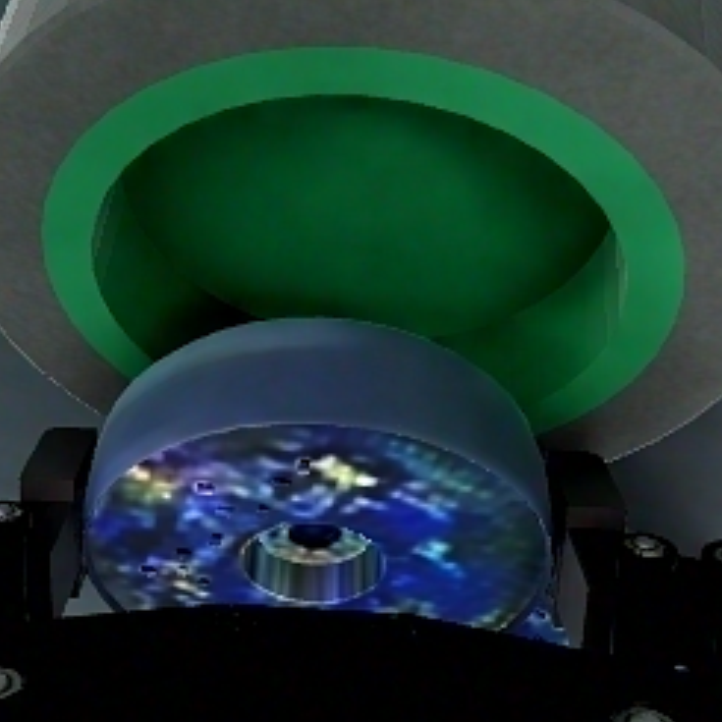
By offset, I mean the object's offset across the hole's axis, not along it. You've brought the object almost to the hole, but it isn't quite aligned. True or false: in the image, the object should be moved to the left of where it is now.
False
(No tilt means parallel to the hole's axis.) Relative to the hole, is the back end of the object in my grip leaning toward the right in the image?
Yes
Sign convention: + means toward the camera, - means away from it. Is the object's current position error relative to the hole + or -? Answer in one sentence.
The error is -.
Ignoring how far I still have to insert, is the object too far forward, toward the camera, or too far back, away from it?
It's too far back.
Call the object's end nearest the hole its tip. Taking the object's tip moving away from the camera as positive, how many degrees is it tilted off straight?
7.3°
